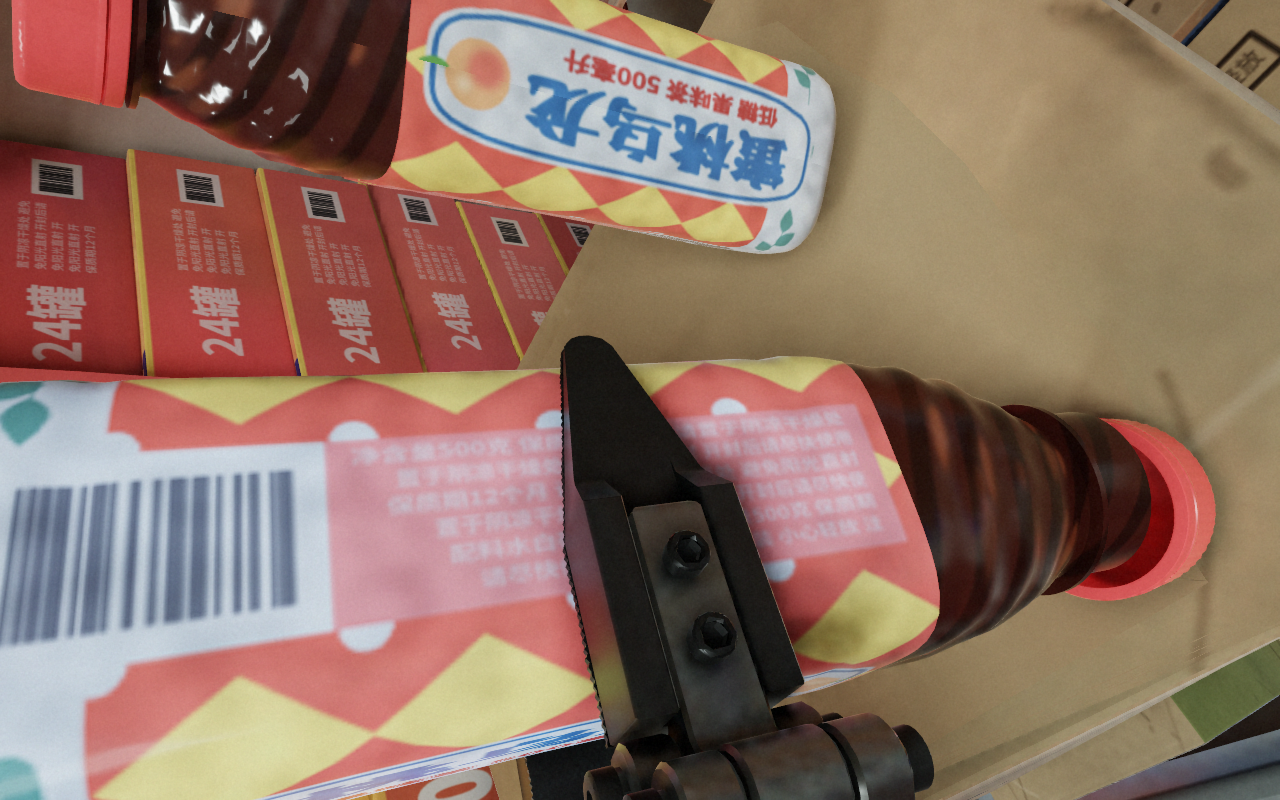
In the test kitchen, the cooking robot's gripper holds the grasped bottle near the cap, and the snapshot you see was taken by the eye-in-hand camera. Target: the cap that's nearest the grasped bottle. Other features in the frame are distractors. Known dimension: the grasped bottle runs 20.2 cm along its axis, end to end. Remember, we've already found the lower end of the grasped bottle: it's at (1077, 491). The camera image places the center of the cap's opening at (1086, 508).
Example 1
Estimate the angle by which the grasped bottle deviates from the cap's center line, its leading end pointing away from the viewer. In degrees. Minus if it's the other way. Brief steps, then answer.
If it were straight, the grasped bottle would be seen about 25° from end-on
It's seen about 43° from end-on
Its rear end leans 43 - 25 = 18° away from the viewer, so its leading end points toward the viewer
So: -18
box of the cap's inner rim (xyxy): [1011, 431, 1173, 586]
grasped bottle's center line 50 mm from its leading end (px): (879, 518)
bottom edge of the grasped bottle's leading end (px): (1098, 571)
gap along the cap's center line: 7.3 mm
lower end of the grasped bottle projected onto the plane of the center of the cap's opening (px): (1093, 489)
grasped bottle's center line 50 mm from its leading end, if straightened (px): (942, 509)
